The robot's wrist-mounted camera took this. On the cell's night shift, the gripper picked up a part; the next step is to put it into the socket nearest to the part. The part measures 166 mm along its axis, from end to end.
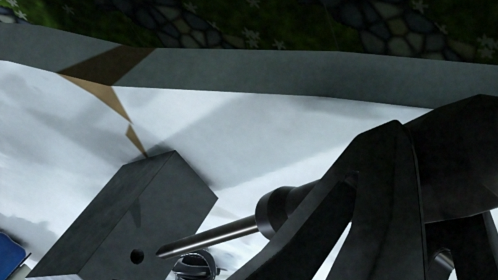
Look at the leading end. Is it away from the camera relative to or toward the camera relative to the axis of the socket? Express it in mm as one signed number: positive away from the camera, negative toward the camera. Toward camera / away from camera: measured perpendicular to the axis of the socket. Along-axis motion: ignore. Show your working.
Leading end at (157, 254), socket at (137, 256)
Gap along the axis ≈ 11.0 mm
Pushed straight in, it lands at (142, 256)
Its miss has a component of 5.0 px away from the camera
Scale that way ≈ 2.13 px/mm
Offset = 5.0 / 2.13 = 2.3 mm
Final answer: 2.3
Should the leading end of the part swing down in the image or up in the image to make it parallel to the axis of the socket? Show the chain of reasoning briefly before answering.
Leading end at (157, 254)
50 mm back along its center line: (222, 233)
If it were straight, that would be at (240, 245)
The difference has a component of 14.0 px up in the image
At about 2.96 px/mm, that's 14.0 / 2.96 = 4.7 mm
Its tail end leans asin(4.7 / 50) = 5° that way, so its leading end points down in the image
Final answer: Up
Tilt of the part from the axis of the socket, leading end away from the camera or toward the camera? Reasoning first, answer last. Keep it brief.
Leading end at (157, 254)
50 mm back along its center line: (222, 233)
If it were straight, that would be at (240, 245)
The difference has a component of 16.1 px toward the camera
At about 2.19 px/mm, that's 16.1 / 2.19 = 7.4 mm
Its tail end leans asin(7.4 / 50) = 9° that way, so its leading end points away from the camera
Final answer: Away
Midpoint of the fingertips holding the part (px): (421, 169)
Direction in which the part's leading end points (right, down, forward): [-0.64, 0.34, 0.69]
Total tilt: 10 deg
